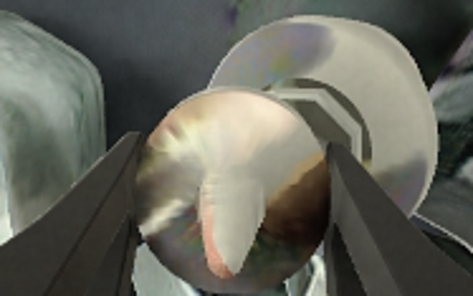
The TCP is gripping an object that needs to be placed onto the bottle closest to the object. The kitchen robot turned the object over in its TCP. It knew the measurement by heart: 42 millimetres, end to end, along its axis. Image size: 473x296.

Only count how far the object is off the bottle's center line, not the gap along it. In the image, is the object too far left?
Yes
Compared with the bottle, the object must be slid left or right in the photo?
Right
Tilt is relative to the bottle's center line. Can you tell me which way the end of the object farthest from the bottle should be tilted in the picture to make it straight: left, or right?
Left
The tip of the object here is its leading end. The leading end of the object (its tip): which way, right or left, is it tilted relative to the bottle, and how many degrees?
Left, 15°
